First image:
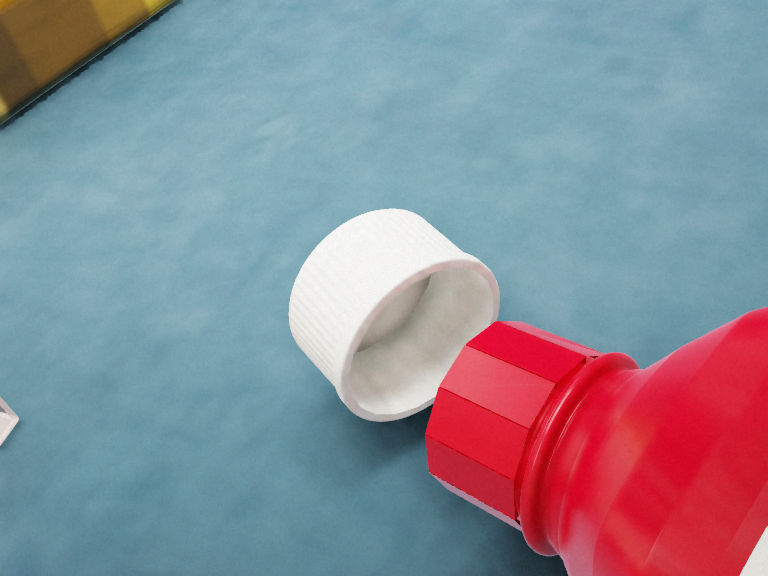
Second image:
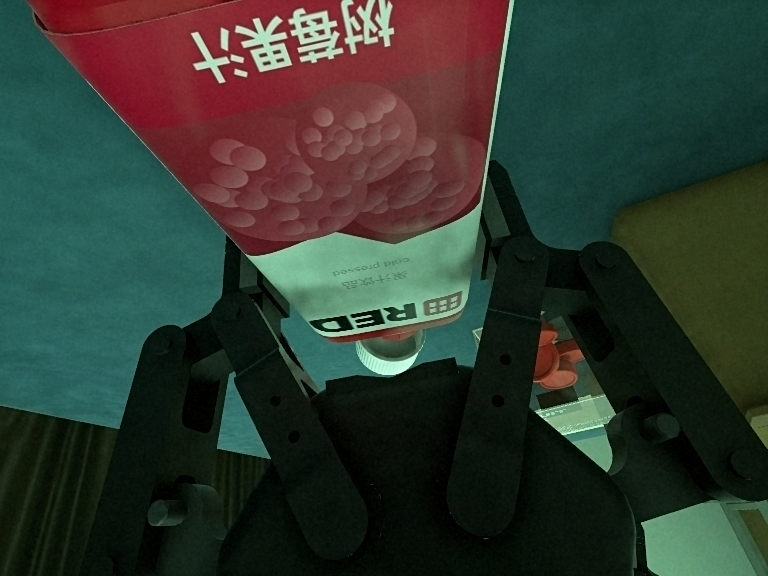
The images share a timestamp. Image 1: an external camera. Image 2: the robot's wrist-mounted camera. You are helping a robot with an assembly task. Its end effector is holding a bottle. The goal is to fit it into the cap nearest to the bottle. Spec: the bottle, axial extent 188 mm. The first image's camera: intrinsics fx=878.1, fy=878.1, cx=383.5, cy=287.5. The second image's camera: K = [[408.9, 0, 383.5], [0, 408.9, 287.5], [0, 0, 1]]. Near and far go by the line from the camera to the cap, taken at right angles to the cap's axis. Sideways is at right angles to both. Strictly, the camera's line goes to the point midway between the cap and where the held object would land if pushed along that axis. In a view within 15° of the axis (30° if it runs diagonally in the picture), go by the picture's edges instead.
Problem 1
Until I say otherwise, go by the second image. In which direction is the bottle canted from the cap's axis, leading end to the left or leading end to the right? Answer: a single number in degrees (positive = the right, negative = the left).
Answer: 11
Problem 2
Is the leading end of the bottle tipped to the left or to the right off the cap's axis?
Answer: Right
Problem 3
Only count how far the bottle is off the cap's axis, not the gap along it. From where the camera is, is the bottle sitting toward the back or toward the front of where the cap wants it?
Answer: back
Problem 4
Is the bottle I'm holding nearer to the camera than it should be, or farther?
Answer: It's farther than it should be.
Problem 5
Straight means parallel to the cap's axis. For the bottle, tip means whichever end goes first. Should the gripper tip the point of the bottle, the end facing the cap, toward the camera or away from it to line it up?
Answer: Toward the camera
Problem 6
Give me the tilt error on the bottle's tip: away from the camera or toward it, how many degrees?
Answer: Away from the camera, 13°
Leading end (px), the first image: (484, 405)
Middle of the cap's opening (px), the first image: (424, 343)
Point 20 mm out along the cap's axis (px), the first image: (490, 407)
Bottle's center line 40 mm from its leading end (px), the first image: (690, 501)
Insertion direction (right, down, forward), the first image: [-0.56, -0.53, 0.63]
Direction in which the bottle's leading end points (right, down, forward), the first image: [-0.72, -0.29, 0.63]
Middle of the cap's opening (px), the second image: (391, 328)
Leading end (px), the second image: (395, 309)
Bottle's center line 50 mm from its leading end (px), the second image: (382, 265)
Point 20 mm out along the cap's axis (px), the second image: (396, 310)
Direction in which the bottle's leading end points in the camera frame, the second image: [0.13, 0.40, 0.91]
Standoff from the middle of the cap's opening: 18.1 mm
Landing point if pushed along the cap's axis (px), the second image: (390, 326)
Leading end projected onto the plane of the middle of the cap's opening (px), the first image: (426, 348)
